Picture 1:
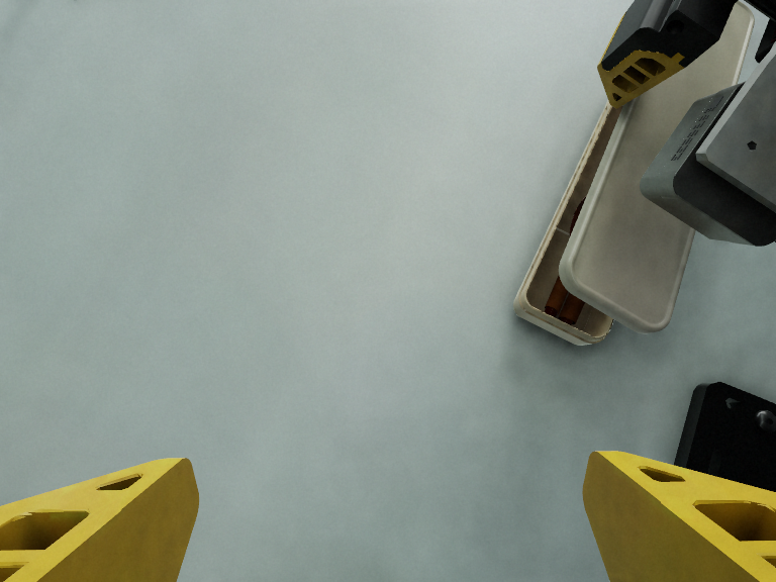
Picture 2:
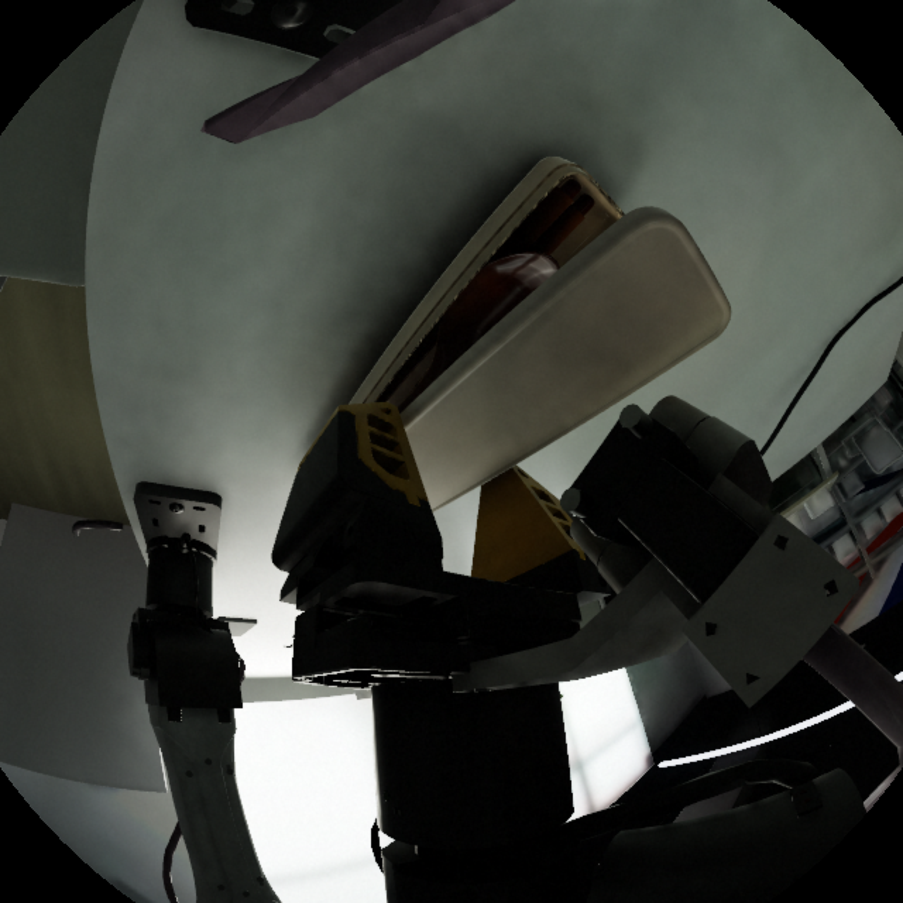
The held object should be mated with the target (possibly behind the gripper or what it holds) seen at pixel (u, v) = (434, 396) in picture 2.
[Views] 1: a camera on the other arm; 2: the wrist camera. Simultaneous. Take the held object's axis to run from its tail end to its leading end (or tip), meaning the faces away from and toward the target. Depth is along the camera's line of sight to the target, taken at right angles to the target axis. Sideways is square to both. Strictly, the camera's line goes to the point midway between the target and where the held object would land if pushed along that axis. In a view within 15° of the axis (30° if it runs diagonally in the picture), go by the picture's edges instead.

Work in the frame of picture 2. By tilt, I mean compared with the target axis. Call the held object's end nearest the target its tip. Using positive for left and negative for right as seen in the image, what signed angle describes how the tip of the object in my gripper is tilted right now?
-12°
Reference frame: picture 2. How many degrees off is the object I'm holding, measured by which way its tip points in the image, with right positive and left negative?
12°
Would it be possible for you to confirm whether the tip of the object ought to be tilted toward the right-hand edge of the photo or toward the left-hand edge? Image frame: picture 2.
It ought to be tilted toward the left-hand edge.
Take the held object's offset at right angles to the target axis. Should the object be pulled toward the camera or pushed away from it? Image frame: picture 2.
pushed
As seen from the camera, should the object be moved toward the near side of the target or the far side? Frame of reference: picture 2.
far
